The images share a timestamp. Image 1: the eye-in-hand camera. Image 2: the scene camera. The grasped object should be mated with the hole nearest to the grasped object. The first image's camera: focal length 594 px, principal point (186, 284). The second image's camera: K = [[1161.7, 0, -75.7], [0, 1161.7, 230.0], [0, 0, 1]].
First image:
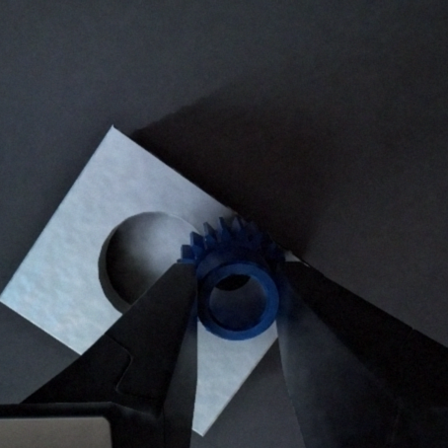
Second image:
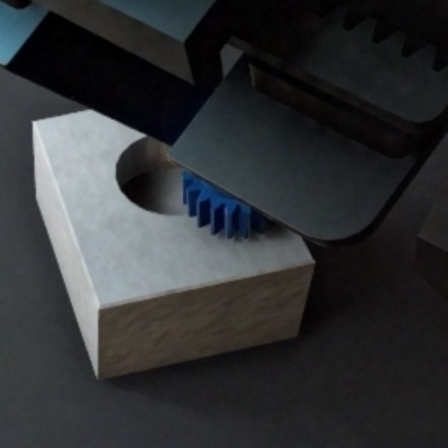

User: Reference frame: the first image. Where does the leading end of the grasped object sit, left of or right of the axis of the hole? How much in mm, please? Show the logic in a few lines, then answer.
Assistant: Leading end at (228, 268), hole at (154, 268)
Gap along the axis ≈ 3.6 mm
Pushed straight in, it lands at (227, 265)
Its miss has a component of 73.0 px right
Scale that way ≈ 4.58 px/mm
Offset = 73.0 / 4.58 = 15.9 mm
Answer: right, 15.9 mm

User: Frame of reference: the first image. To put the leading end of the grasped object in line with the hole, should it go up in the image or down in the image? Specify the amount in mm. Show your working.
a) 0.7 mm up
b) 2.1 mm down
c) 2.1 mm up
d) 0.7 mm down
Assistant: Leading end at (228, 268), hole at (154, 268)
Gap along the axis ≈ 3.6 mm
Pushed straight in, it lands at (227, 265)
Its miss has a component of 3.2 px up in the image
Scale that way ≈ 4.54 px/mm
Offset = 3.2 / 4.54 = 0.7 mm
Answer: d

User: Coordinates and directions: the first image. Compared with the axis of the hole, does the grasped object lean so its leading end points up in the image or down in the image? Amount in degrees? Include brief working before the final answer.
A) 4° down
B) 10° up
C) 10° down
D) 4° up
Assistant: Leading end at (228, 268)
20 mm back along its center line: (237, 302)
If it were straight, that would be at (236, 283)
The difference has a component of 19.3 px down in the image
At about 5.47 px/mm, that's 19.3 / 5.47 = 3.5 mm
Its rear end leans asin(3.5 / 20) = 10° that way, so its leading end points up in the image
Answer: B

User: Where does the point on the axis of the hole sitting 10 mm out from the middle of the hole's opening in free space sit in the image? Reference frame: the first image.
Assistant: (151, 275)

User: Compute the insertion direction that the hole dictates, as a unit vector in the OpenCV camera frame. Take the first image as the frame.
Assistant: [0.00, -0.16, 0.99]

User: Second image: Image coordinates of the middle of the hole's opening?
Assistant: (172, 172)

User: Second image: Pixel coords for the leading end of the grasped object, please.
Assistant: (236, 194)

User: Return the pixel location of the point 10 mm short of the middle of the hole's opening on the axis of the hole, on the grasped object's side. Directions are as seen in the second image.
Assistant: (174, 141)

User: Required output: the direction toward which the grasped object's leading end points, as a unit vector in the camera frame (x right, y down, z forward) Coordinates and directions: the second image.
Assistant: [0.22, 0.51, 0.83]

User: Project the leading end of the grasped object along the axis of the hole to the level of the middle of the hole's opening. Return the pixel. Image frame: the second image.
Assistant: (234, 205)

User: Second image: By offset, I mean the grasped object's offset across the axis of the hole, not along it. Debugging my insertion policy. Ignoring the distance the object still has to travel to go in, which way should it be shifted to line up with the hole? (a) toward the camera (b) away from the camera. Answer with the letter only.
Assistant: b

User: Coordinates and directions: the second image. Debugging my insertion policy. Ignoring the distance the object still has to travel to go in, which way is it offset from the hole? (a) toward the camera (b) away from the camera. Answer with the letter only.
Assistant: a
